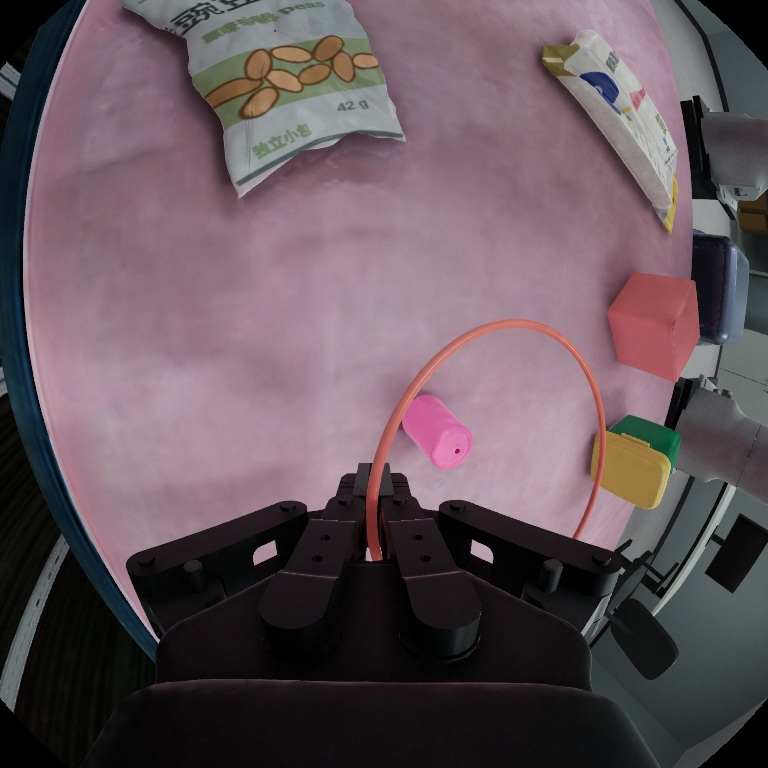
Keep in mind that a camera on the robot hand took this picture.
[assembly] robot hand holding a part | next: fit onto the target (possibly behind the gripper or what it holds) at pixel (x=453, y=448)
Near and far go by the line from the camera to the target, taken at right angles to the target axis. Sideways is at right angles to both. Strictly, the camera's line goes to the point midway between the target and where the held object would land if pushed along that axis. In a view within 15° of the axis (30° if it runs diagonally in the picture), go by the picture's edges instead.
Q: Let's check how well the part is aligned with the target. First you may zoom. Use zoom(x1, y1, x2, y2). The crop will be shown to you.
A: zoom(310, 250, 730, 670)
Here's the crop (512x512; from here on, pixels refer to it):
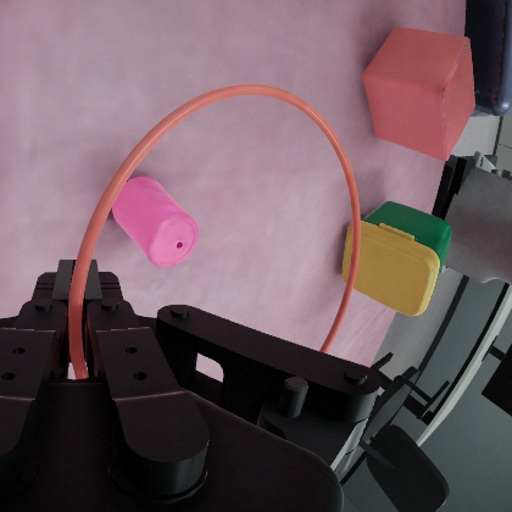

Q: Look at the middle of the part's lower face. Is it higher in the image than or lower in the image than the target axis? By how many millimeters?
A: higher, 7.4 mm

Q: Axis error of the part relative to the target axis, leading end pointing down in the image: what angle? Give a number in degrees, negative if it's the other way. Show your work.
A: Leading end at (252, 284)
10 mm back along its center line: (272, 291)
If it were straight, that would be at (270, 298)
The difference has a component of 6.5 px up in the image
At about 2.85 px/mm, that's 6.5 / 2.85 = 2.3 mm
Its back end leans asin(2.3 / 10) = 13° that way, so its leading end points down in the image
=> 13

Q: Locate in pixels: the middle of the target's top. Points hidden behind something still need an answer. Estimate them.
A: (174, 242)

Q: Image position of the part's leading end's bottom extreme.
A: (141, 446)

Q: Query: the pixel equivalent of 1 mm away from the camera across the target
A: 1.6

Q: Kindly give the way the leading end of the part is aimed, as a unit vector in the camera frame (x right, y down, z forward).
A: [-0.39, -0.04, 0.92]

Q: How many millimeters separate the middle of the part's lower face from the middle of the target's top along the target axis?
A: 49.0 mm

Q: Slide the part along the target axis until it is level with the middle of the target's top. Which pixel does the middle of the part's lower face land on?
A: (184, 229)

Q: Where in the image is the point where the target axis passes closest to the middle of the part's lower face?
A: (240, 300)
